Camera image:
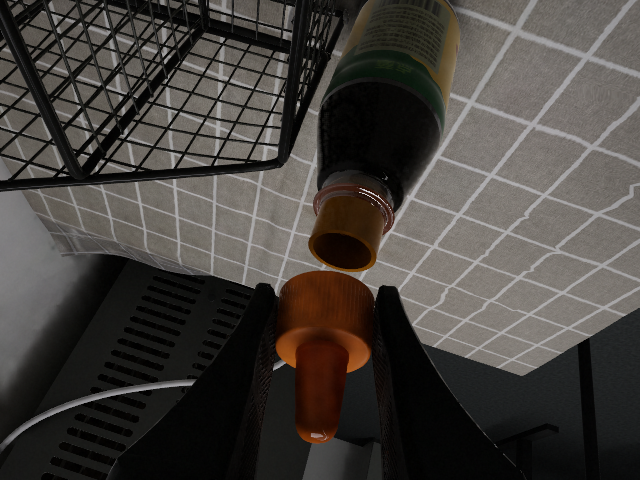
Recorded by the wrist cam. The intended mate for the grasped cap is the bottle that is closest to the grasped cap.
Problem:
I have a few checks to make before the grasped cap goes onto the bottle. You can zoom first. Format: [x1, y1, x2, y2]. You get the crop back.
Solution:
[140, 100, 520, 480]
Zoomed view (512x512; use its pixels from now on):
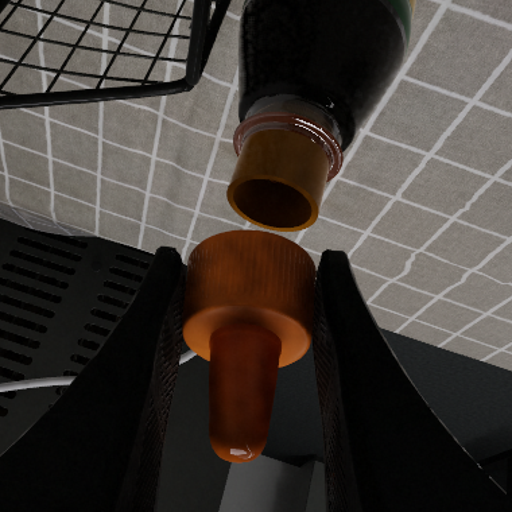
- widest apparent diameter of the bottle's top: 95 px
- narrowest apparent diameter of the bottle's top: 53 px
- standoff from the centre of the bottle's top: 20.1 mm
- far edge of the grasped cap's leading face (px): (243, 304)
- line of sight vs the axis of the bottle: 56°
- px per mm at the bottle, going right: 3.8
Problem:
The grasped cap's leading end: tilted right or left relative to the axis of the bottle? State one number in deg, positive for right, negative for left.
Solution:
-9
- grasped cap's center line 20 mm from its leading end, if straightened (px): (229, 344)
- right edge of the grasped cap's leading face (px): (314, 280)
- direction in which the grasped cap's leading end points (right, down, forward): [0.08, -0.72, 0.69]
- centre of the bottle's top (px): (271, 204)
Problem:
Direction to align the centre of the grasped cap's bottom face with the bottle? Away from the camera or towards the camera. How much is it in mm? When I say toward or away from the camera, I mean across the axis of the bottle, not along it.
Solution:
0.2 mm towards
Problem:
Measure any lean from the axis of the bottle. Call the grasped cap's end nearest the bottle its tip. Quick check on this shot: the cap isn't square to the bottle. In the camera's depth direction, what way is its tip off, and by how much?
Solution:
Away from the camera, 9°
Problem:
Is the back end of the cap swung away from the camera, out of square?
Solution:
No
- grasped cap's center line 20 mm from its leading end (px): (245, 341)
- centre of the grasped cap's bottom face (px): (251, 269)
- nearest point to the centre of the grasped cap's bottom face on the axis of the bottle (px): (252, 269)
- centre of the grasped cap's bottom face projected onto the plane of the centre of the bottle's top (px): (270, 205)
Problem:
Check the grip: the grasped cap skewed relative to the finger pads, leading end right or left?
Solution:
right
